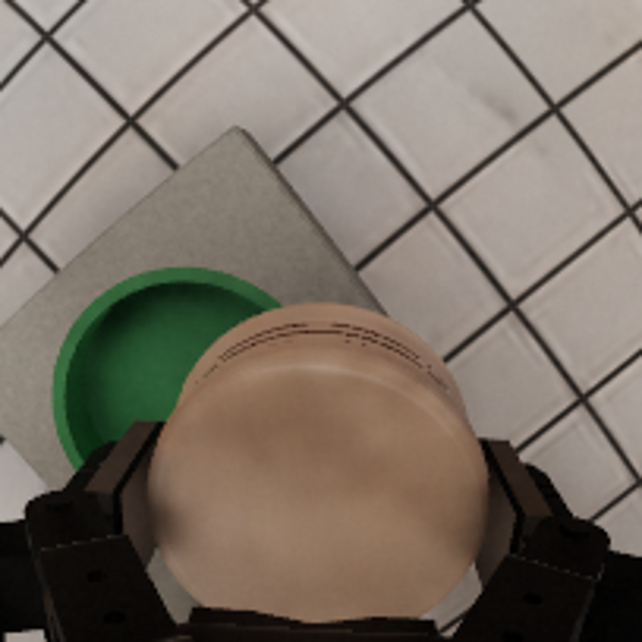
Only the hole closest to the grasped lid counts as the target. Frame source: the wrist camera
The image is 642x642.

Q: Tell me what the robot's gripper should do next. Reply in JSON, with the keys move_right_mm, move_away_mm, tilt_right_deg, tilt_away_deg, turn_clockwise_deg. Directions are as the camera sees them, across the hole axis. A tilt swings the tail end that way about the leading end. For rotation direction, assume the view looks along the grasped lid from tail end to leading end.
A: {"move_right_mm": -33.1, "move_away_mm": 11.6, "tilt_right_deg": -1, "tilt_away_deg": -6, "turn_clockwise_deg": 0}
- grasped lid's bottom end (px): (320, 444)
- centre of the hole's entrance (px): (185, 408)
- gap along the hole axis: 30.2 mm
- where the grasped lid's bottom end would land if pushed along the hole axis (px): (321, 402)
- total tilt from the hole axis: 6°
